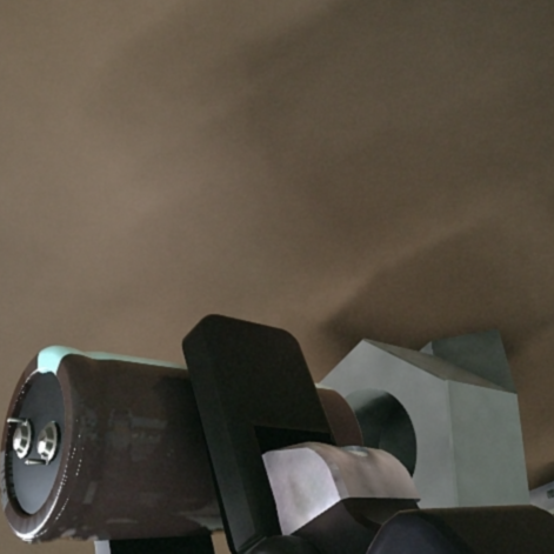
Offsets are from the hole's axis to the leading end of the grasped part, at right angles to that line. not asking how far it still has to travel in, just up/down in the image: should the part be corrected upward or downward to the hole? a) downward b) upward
b

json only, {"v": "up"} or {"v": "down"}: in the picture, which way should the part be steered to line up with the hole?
{"v": "up"}

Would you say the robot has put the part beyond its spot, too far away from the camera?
No

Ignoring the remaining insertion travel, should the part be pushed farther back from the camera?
Yes.

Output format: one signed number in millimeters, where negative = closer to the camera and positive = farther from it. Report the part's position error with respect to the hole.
-13.3
